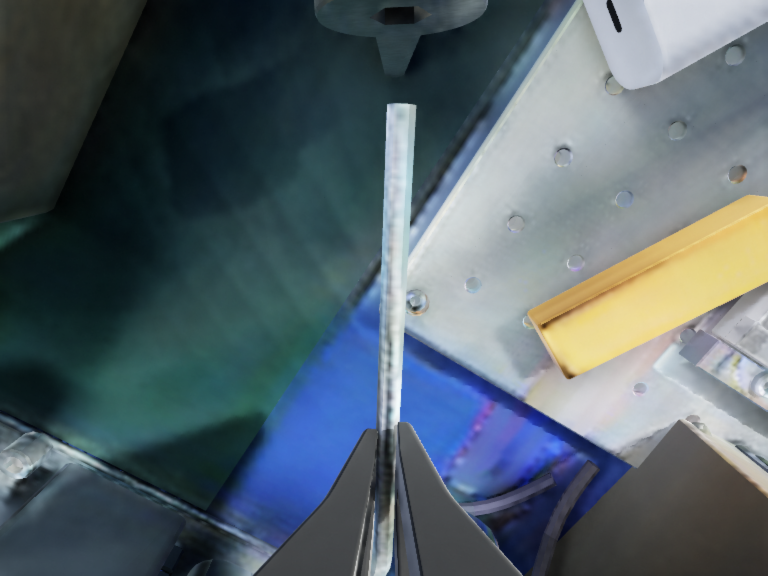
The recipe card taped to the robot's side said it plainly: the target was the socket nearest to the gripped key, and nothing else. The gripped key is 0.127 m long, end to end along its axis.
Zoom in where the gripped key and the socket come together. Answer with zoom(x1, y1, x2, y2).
zoom(220, 0, 550, 330)
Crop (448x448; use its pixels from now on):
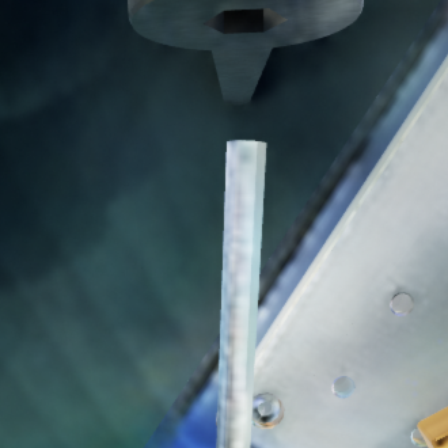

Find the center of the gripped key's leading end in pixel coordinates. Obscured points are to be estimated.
(246, 141)

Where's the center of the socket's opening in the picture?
(245, 21)

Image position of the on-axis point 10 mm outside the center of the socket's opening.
(247, 103)

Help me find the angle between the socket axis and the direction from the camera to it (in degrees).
75°

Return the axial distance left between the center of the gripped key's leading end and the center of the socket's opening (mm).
15 mm

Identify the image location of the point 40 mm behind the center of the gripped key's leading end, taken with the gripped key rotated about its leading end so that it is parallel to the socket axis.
(253, 410)

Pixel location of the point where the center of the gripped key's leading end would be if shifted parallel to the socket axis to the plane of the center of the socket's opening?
(243, 22)

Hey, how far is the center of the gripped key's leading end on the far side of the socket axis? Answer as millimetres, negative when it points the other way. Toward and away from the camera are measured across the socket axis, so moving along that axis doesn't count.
0

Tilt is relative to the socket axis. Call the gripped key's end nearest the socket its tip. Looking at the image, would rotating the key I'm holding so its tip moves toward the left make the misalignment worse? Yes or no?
No

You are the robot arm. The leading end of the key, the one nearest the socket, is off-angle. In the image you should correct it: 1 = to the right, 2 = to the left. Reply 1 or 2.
2

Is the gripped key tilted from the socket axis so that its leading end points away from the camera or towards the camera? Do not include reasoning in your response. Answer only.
towards

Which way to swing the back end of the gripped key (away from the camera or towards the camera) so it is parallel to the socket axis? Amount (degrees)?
towards, 2°

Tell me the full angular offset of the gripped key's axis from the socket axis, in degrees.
5°
